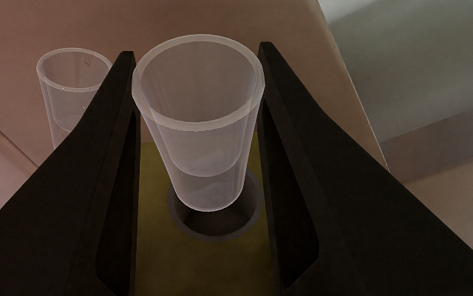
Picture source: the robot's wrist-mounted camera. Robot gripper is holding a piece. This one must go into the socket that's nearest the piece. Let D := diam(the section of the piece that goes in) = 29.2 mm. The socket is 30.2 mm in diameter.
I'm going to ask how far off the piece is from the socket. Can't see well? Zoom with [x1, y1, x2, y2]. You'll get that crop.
[140, 10, 370, 240]
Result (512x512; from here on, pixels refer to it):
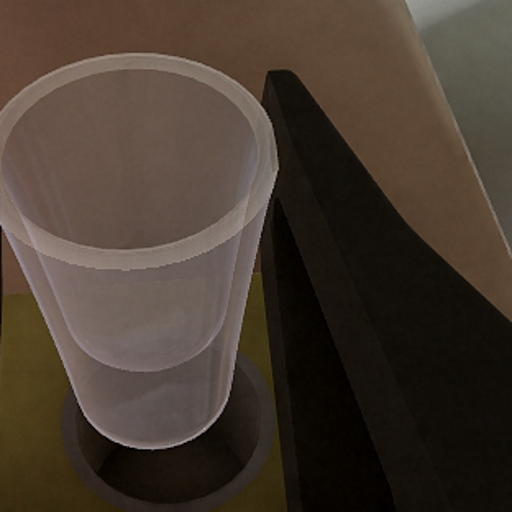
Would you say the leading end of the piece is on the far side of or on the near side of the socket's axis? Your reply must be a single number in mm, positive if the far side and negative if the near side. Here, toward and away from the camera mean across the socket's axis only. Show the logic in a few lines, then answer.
Leading end at (154, 382), socket at (168, 416)
Gap along the axis ≈ 6.6 mm
Pushed straight in, it lands at (155, 403)
Its miss has a component of 13.5 px to the far side
Scale that way ≈ 5.39 px/mm
Offset = 13.5 / 5.39 = 2.5 mm
Answer: +2.5
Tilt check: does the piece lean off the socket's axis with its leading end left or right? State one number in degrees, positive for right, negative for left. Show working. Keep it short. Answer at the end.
Leading end at (154, 382)
50 mm back along its center line: (130, 151)
If it were straight, that would be at (139, 153)
The difference has a component of 8.8 px left
At about 8.79 px/mm, that's 8.8 / 8.79 = 1.0 mm
Its rear end leans asin(1.0 / 50) = 1° that way, so its leading end points right
Answer: +1
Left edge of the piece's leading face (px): (76, 387)
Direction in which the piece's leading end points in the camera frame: [0.00, 0.59, 0.81]
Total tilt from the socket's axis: 1°
